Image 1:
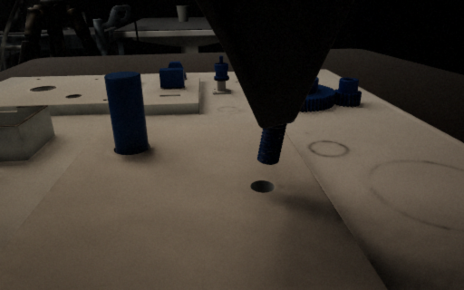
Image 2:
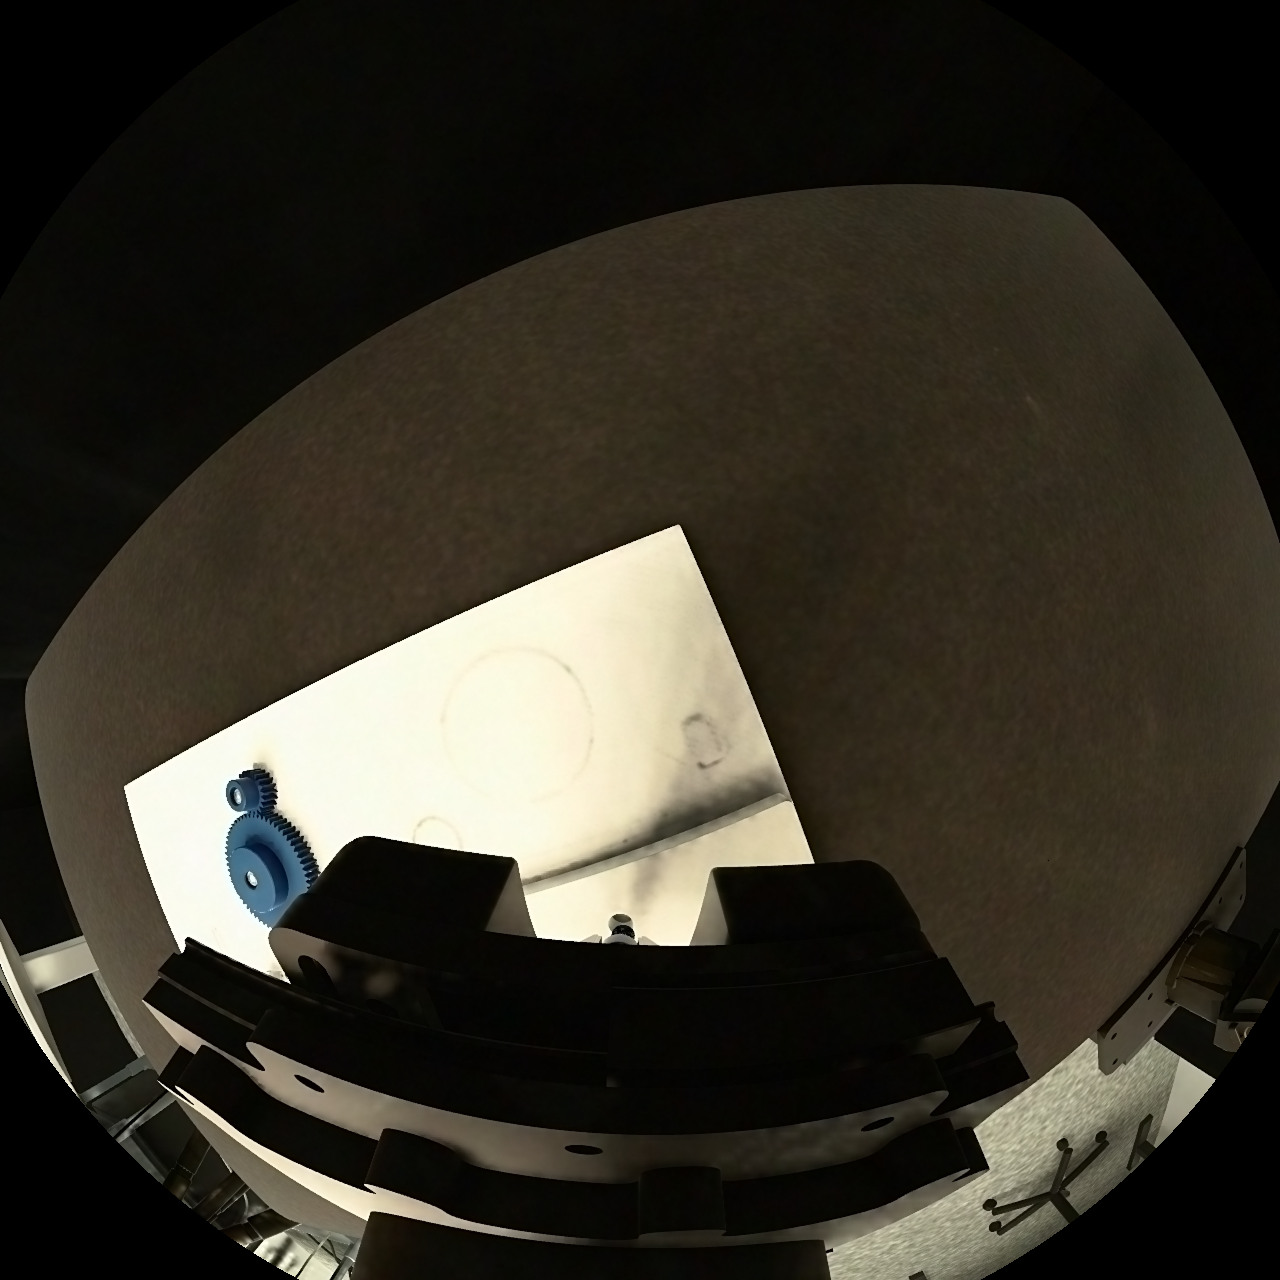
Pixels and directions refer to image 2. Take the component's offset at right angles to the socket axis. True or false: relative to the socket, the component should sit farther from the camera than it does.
True
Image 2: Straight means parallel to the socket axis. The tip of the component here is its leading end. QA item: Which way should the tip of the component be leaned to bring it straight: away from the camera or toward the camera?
The tip should be leaned 9° toward the camera.
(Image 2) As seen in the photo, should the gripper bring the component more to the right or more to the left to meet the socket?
It should bring it more to the left.
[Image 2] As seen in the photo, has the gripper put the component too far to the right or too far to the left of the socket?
It has put it too far to the right.
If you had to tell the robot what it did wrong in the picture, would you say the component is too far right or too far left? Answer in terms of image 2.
I'd say it's too far right.
